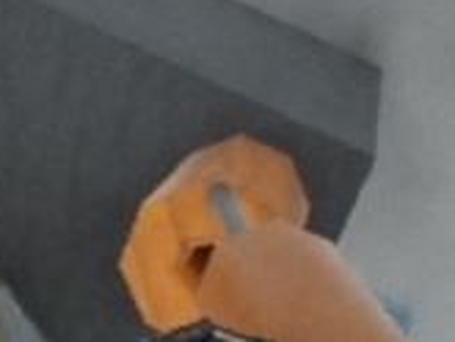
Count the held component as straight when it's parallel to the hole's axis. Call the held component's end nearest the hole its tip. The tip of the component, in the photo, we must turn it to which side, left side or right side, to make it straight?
right
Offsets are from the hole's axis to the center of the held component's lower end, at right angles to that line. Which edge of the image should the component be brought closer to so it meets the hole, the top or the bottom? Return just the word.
bottom
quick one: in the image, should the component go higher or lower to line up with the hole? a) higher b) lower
b
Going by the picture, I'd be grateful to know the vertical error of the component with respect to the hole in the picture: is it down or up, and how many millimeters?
Up, 10.9 mm
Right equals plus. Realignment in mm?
-2.7 mm
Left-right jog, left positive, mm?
2.7 mm
